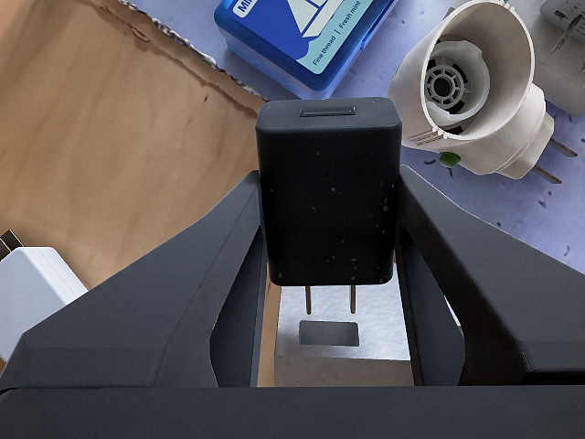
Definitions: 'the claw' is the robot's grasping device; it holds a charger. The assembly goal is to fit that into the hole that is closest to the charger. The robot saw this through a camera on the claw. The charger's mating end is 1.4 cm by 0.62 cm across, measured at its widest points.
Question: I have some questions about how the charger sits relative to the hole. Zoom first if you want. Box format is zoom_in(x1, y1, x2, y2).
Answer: zoom_in(180, 110, 460, 390)
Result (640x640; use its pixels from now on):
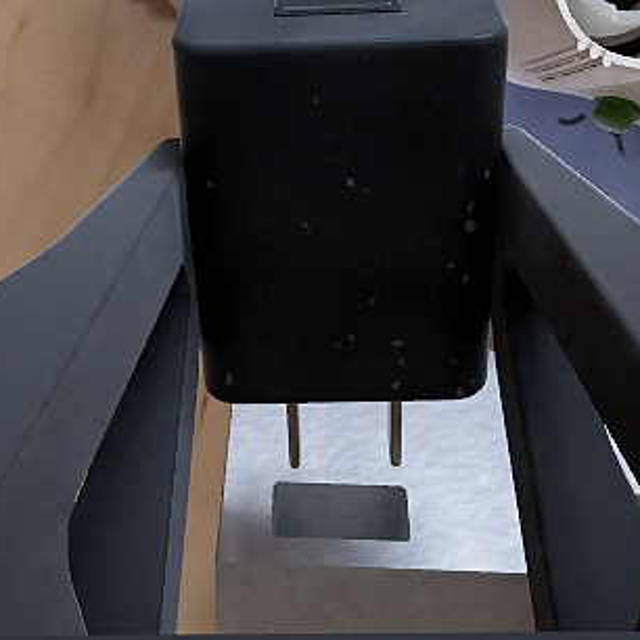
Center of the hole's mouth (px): [340, 510]
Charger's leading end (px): [344, 452]
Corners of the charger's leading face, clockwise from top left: [289, 437], [398, 435], [401, 468], [289, 470]
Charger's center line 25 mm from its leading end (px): [341, 289]
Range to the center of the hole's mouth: 15.9 cm
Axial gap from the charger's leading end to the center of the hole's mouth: 11 mm
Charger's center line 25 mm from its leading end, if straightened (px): [354, 289]
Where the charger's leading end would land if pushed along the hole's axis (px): [340, 514]
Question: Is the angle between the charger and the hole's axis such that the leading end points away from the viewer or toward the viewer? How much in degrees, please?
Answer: 1° away
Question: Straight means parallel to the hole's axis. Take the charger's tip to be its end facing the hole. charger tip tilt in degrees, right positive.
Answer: 3
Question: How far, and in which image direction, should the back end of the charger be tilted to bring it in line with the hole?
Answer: 3° to the right
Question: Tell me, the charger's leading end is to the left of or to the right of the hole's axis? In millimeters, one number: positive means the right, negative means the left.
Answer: 0
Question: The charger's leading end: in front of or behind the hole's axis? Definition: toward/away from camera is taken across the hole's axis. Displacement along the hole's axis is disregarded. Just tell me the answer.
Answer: In front
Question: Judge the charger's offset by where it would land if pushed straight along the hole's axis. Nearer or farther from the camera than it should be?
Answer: nearer
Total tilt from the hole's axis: 3°
